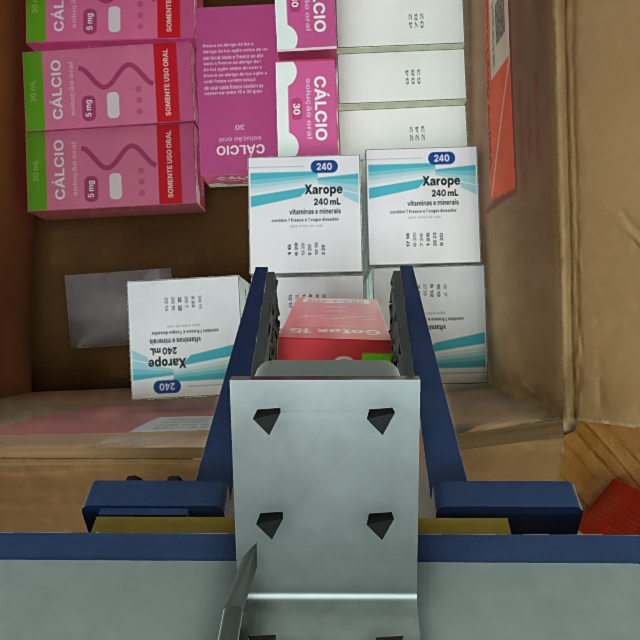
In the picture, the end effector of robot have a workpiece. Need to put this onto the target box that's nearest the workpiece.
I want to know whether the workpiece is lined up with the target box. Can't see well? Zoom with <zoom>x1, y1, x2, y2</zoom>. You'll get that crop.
<zoom>110, 130, 450, 470</zoom>
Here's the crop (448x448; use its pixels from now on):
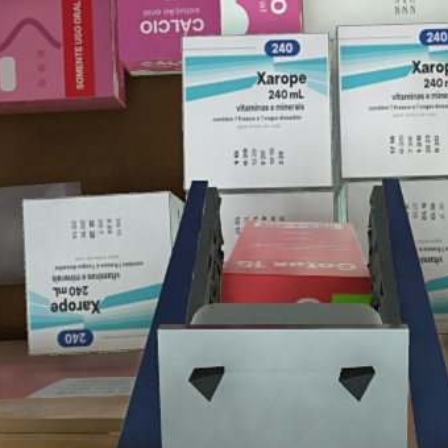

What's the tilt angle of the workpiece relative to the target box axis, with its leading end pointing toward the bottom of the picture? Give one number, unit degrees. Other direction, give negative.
-12

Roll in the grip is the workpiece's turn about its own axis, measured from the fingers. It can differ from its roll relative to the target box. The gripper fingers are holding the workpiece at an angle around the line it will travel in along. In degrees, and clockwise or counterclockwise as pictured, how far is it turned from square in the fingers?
2 degrees, clockwise

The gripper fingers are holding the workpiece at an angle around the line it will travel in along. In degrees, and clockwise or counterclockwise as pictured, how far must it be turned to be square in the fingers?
2 degrees, counterclockwise

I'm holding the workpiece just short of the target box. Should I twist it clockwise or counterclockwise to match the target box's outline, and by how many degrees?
Counterclockwise, 3 degrees.

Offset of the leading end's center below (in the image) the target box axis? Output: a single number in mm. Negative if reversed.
+6
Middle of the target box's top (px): [261, 270]
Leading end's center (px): [297, 283]
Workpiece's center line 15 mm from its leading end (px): [296, 293]
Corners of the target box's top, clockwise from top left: [185, 193], [335, 189], [339, 348], [187, 351]
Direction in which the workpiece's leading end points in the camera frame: [0.03, -0.17, 0.99]

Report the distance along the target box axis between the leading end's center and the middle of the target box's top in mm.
Hard to tell from nearly end-on: roughly 83 to 122 mm. A side view would settle it.
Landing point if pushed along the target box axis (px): [296, 285]
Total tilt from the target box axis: 12°
